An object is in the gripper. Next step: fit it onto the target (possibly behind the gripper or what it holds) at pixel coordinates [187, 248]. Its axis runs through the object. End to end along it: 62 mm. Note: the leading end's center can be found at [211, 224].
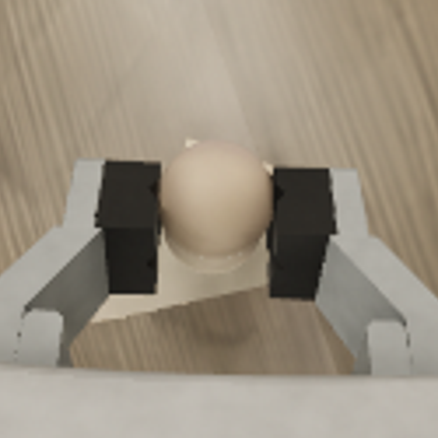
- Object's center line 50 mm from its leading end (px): [232, 205]
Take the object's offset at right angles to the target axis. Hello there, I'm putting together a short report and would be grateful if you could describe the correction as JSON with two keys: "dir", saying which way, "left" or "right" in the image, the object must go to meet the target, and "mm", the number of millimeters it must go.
{"dir": "left", "mm": 8.1}
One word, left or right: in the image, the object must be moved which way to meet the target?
left
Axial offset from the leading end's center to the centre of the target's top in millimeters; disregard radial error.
Can't tell exactly from nearly end-on: about 15 to 37 mm. A look from the side would help.
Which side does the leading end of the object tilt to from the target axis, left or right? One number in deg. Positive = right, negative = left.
-9
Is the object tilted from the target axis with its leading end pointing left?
Yes
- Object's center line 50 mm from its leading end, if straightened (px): [189, 244]
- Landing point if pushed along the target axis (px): [217, 218]
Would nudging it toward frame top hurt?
Yes
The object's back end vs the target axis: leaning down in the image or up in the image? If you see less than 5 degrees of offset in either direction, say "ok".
Up
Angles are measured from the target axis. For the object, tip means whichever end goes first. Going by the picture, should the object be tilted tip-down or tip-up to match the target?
tip-up
